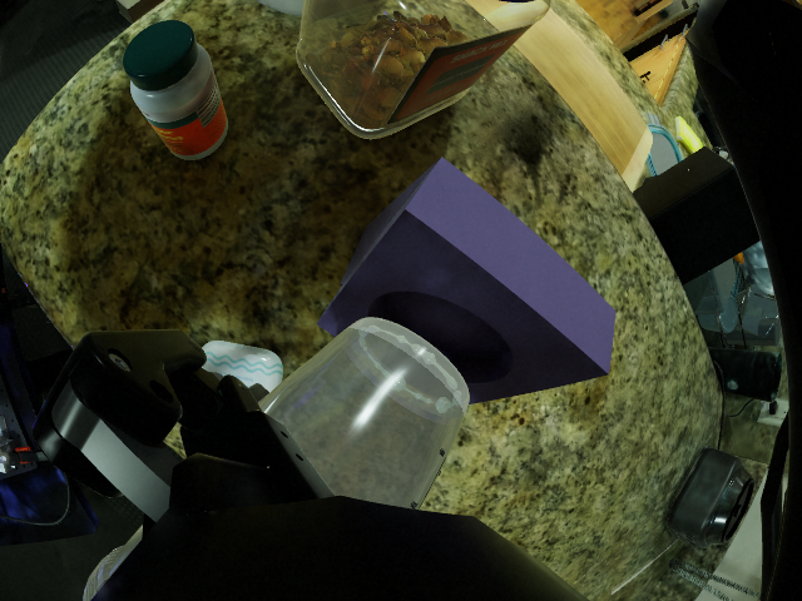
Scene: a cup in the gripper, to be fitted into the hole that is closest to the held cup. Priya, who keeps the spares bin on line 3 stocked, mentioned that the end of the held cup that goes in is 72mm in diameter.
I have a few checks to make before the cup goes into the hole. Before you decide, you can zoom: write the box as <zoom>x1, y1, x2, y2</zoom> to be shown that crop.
<zoom>250, 240, 540, 530</zoom>
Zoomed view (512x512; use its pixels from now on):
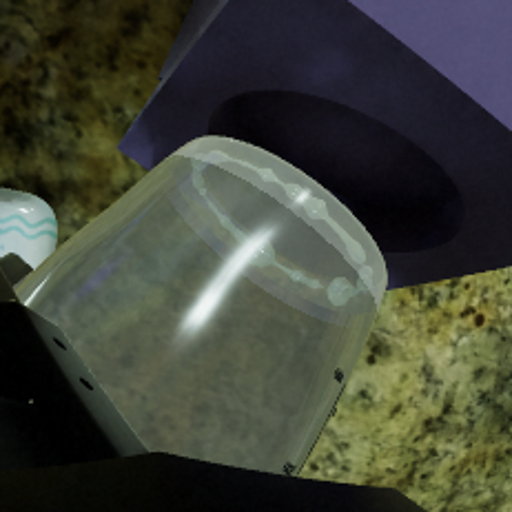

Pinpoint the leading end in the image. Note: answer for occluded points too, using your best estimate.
(287, 216)

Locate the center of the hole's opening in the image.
(330, 182)

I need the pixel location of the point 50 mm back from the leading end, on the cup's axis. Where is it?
(174, 361)

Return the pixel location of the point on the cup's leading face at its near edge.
(306, 168)

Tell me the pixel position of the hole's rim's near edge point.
(365, 113)

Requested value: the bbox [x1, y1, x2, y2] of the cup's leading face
[195, 132, 388, 287]

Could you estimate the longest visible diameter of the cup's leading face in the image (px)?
233 px

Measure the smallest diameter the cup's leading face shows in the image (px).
86 px

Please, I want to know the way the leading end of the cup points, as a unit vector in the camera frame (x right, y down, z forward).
[0.58, -0.67, 0.47]

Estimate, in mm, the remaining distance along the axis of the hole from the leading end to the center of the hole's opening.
9.6 mm

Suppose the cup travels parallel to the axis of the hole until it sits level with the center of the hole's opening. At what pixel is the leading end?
(300, 188)

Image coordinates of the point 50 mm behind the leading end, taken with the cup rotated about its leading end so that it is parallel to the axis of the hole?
(205, 380)

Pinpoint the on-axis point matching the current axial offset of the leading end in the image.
(317, 212)

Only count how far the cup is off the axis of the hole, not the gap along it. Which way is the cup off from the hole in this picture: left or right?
left

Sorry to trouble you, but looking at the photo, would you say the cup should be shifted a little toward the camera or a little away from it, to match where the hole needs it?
toward

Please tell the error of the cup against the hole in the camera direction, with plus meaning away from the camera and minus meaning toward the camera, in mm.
+10.7 mm

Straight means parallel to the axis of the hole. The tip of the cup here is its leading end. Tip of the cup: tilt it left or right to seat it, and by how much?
Left by 11°

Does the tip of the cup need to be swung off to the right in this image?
No.
